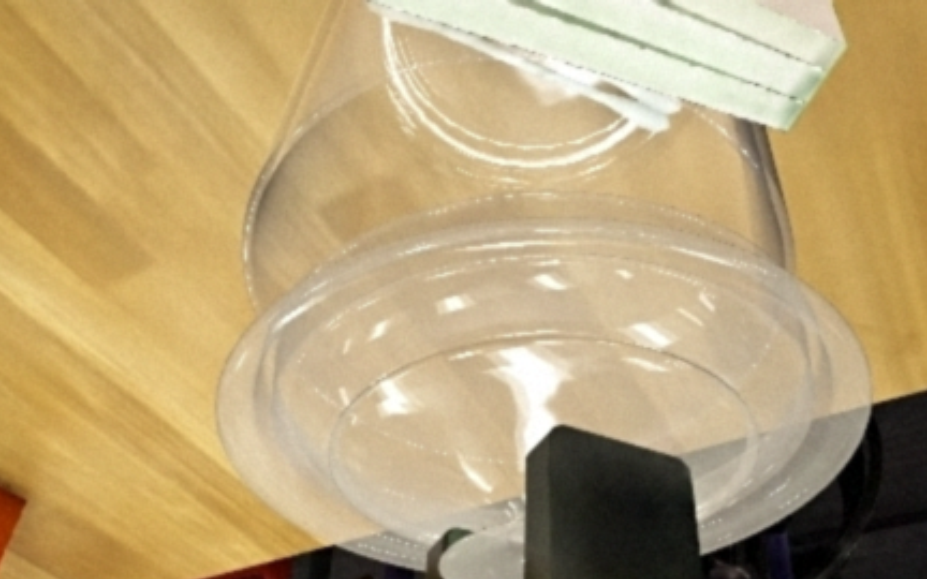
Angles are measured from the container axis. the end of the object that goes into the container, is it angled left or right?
left
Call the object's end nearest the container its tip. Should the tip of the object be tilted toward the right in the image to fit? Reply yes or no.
yes
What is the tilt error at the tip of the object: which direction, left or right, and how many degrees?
Left, 3°
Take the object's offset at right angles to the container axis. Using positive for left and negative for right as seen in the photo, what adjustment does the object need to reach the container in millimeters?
+4.6 mm
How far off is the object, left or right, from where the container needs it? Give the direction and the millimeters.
4.6 mm right
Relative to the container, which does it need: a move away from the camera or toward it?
toward
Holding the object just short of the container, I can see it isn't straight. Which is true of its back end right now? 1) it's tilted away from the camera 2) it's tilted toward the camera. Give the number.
1
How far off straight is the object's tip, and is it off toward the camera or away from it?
6°, toward the camera
